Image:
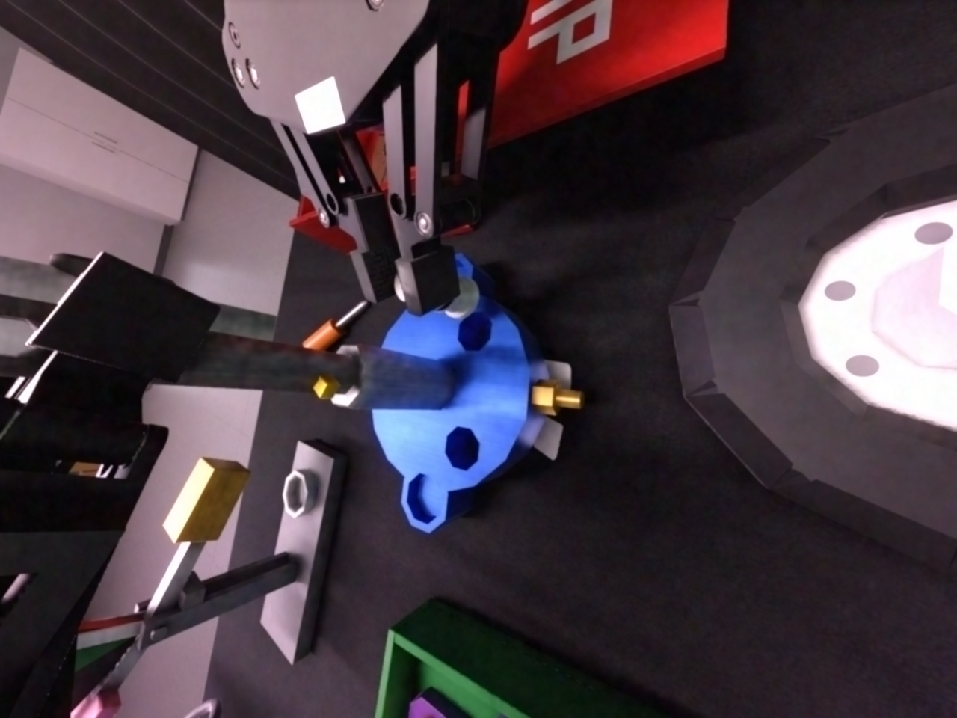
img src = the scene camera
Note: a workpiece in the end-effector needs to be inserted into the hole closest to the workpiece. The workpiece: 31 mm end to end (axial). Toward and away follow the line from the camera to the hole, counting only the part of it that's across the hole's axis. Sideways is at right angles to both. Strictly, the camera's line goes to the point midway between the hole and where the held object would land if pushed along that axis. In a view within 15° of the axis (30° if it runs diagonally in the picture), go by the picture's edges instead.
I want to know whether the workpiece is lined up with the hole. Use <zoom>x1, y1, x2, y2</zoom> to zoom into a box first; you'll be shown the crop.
<zoom>420, 240, 560, 380</zoom>
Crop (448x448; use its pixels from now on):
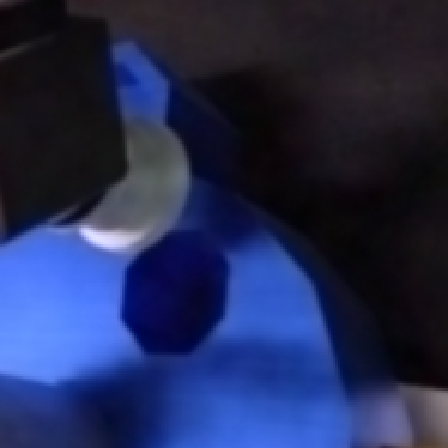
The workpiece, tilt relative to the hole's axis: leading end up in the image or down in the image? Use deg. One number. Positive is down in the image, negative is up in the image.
-3.2
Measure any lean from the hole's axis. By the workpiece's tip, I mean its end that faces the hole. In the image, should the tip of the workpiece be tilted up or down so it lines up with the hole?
down
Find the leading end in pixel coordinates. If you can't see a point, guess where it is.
[140, 189]
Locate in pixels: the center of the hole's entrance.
[172, 292]
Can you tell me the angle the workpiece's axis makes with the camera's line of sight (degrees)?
41.0
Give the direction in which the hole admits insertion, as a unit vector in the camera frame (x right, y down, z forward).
[0.54, 0.15, 0.83]
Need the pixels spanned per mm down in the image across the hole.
6.8
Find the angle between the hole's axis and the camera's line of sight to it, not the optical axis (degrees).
36.3
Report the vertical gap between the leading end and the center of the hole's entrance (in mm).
13
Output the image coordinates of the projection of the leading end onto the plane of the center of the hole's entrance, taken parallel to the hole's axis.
[191, 216]
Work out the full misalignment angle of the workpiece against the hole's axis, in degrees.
3.2
